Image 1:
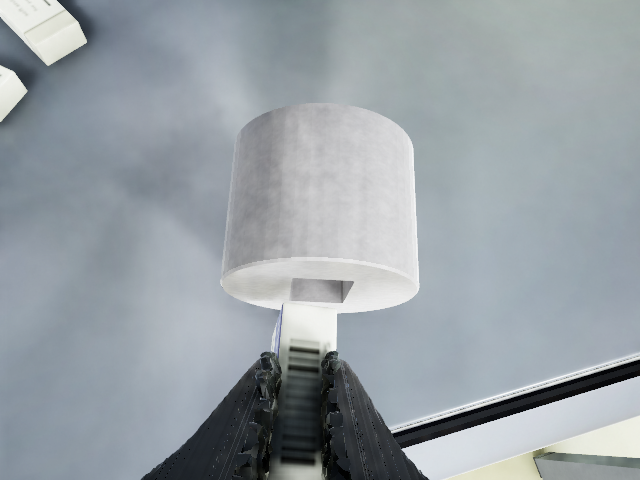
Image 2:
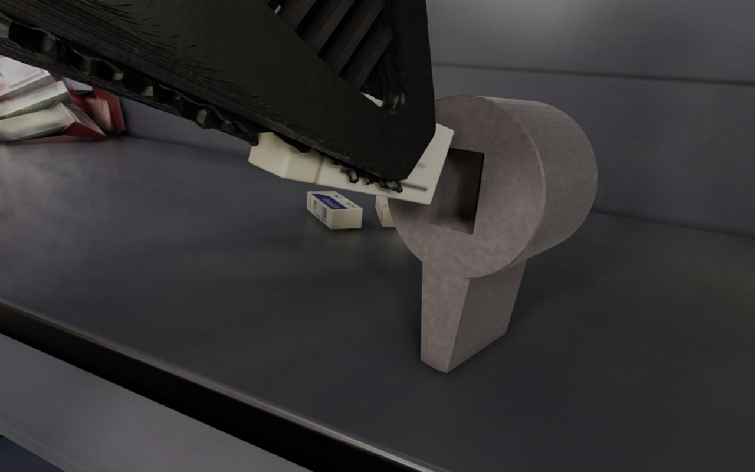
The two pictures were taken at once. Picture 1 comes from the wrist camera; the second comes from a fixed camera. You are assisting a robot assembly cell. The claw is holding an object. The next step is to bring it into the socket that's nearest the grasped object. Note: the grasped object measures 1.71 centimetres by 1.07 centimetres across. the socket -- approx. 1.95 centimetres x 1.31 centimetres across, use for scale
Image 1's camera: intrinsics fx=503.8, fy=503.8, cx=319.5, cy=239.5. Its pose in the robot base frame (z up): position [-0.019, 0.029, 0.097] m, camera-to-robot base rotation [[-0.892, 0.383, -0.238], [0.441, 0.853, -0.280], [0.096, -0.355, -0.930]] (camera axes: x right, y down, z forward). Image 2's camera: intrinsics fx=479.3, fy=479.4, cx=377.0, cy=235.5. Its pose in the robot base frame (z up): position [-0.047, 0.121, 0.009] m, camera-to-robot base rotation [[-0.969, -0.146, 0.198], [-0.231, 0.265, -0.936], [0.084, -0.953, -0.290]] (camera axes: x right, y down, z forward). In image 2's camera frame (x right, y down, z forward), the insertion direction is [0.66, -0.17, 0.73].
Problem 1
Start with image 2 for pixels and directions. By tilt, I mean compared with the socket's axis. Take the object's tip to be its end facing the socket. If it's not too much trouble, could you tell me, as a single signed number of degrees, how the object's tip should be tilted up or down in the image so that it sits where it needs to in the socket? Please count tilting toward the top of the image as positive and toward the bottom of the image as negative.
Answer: +12.6°
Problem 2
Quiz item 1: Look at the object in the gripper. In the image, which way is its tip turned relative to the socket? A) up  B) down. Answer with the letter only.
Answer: B
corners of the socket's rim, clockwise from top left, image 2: [437, 145], [484, 153], [473, 235], [428, 222]
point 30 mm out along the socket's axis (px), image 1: [315, 435]
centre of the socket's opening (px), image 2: [454, 190]
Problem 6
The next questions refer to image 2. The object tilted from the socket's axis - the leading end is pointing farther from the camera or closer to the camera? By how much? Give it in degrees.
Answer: farther, 1.7 deg
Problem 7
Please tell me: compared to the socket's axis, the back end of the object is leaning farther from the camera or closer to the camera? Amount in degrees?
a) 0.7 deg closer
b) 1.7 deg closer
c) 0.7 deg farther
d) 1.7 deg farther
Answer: b
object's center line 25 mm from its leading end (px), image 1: [294, 451]
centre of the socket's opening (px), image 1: [319, 291]
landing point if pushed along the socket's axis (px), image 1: [304, 282]
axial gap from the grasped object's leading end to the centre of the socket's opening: 8 mm
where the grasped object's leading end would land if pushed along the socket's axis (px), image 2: [445, 160]
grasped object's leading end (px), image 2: [424, 162]
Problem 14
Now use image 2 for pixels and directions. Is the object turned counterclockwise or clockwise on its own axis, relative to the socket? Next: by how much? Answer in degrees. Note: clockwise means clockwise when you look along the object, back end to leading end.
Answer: clockwise, 5.7 deg
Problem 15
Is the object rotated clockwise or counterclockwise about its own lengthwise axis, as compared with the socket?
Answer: clockwise
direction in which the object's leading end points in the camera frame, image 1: [0.04, -0.83, 0.55]
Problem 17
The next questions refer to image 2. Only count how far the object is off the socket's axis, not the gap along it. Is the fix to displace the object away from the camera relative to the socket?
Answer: No
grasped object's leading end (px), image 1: [303, 322]
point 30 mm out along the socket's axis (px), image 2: [371, 204]
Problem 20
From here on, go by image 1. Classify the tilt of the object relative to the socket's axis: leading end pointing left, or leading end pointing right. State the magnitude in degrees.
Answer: right, 1.1 deg
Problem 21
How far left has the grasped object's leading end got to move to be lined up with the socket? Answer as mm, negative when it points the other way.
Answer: -3
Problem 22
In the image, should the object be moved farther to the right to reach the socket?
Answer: Yes
